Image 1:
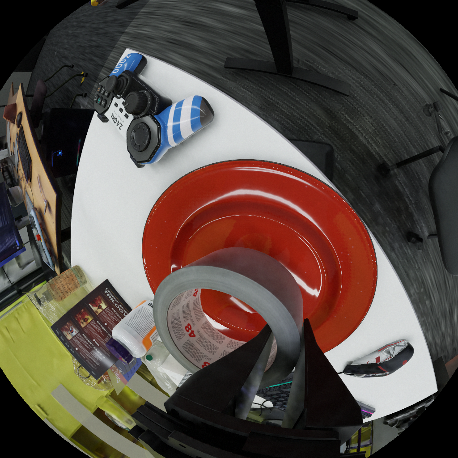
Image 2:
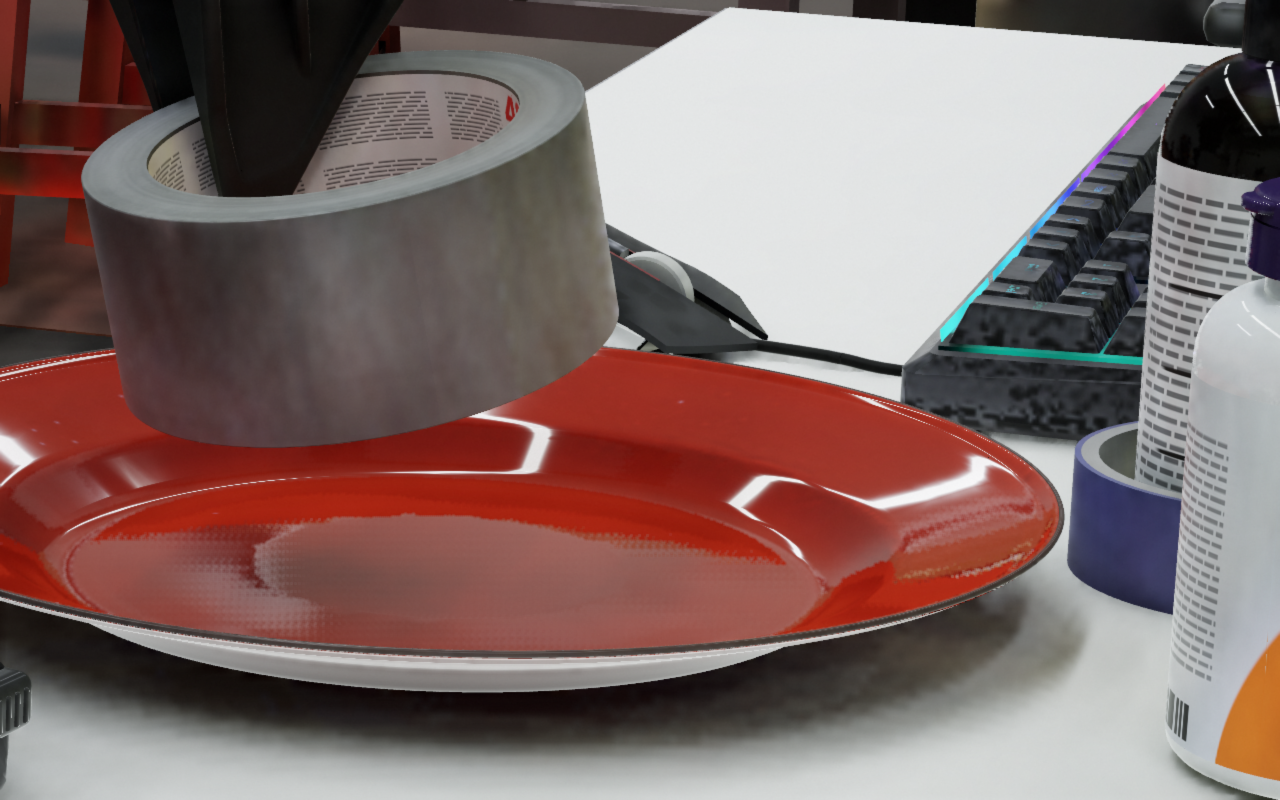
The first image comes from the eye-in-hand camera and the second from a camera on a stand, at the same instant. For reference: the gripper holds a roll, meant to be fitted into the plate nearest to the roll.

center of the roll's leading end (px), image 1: (240, 307)
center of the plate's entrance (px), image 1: (243, 299)
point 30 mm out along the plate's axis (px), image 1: (234, 321)
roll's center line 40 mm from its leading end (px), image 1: (221, 335)
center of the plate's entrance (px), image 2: (444, 472)
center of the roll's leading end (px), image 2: (371, 348)
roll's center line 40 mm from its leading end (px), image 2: (338, 167)
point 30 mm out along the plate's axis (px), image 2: (449, 332)
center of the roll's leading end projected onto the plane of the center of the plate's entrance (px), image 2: (367, 472)
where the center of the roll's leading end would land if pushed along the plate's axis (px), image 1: (248, 288)

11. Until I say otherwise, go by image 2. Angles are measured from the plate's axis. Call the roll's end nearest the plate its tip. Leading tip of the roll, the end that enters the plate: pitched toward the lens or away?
Away

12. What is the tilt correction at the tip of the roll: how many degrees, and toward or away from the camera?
8° toward the camera

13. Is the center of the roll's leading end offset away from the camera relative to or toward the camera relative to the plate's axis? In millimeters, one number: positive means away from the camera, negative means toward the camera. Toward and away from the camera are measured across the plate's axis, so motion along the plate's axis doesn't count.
-2.8

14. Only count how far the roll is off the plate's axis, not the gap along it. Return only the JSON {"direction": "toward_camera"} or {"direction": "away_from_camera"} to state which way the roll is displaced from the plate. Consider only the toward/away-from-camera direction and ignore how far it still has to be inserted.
{"direction": "toward_camera"}

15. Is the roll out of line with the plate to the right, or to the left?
left

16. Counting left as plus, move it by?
-15.9 mm

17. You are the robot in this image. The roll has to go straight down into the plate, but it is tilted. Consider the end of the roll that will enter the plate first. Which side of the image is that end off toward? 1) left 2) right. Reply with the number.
2
